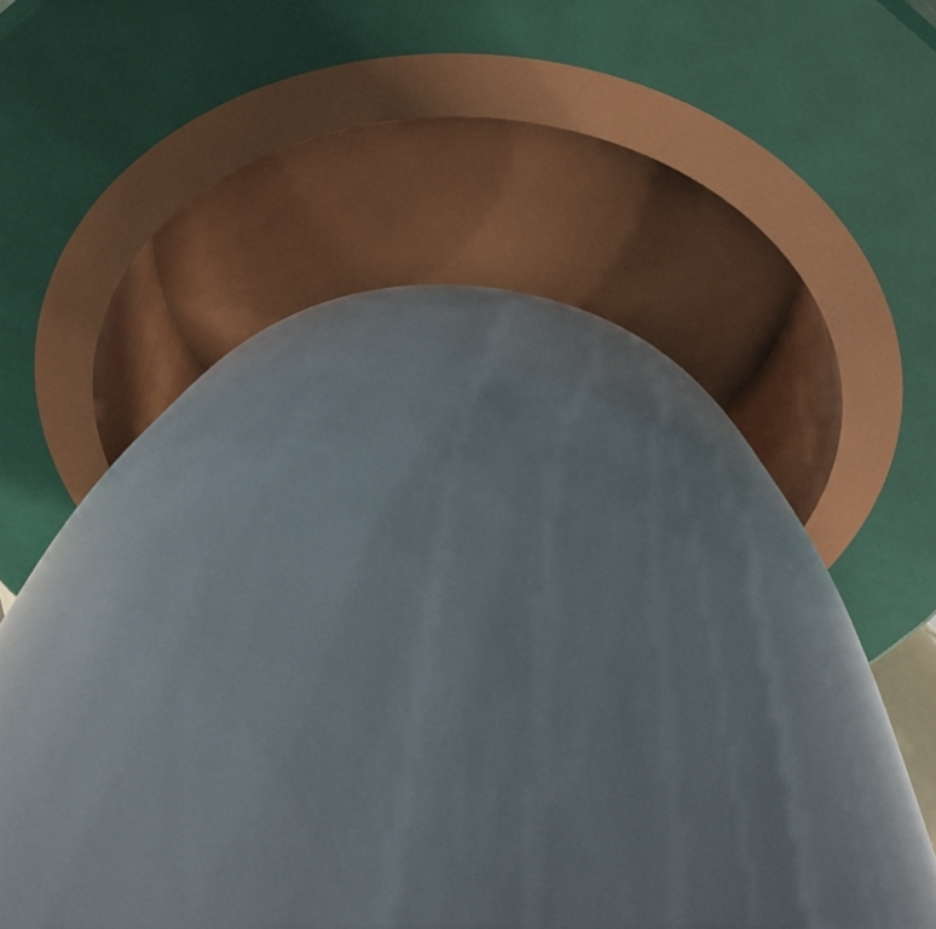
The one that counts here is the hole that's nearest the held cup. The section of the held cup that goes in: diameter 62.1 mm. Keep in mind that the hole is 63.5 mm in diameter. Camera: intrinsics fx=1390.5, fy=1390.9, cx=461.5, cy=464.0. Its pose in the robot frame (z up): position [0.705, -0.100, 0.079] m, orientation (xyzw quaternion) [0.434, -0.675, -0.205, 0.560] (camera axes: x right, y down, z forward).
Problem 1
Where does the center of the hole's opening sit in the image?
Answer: (464,446)

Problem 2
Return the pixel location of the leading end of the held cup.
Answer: (459,498)

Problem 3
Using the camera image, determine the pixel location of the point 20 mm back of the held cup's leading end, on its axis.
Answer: (440,698)

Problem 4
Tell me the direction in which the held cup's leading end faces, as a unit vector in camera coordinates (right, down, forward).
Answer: [0.07, -0.72, 0.68]

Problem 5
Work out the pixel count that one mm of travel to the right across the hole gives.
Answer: 11.6

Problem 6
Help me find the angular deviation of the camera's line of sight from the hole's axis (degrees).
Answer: 43

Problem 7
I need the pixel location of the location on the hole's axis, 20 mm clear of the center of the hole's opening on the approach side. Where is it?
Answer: (453,627)

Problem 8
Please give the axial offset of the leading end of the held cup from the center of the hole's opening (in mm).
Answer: 5

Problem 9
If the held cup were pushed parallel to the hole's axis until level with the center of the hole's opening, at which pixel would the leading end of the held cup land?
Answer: (462,454)

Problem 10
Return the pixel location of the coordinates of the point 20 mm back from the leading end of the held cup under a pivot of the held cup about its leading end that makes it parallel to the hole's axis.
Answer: (447,692)

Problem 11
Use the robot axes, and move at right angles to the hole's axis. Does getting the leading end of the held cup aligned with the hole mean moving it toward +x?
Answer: Yes

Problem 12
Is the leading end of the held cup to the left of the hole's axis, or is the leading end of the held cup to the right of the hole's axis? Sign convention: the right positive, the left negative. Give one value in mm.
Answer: 0

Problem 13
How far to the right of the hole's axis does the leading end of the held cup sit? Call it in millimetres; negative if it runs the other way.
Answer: 0

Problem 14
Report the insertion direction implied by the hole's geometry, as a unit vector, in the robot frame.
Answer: [-0.42, -0.56, -0.71]

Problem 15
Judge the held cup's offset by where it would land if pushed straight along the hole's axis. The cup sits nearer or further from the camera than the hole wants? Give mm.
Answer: Further, 1 mm.

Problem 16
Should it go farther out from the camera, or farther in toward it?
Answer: Farther in toward the camera, 1 mm.

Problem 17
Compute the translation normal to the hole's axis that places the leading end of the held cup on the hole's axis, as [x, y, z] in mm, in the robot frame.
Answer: [0.9, -0.3, -0.2]

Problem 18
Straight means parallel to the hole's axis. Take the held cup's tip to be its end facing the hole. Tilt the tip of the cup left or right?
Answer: Left

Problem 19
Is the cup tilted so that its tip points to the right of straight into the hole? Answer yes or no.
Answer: yes

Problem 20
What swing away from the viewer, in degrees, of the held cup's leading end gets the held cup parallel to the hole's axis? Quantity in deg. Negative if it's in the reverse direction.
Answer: 3

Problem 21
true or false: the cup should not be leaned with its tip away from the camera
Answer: false
